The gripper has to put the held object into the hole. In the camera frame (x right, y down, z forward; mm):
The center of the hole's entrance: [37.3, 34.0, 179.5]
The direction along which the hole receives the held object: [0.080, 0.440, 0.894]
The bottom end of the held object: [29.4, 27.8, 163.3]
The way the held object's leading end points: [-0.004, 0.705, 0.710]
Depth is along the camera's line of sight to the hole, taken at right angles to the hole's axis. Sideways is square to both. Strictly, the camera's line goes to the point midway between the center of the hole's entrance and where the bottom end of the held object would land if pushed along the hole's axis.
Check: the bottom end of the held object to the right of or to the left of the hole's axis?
left
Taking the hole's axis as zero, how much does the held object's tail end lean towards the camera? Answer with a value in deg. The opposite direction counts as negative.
-19
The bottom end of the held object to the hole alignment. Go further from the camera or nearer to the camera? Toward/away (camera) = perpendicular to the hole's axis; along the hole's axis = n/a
further
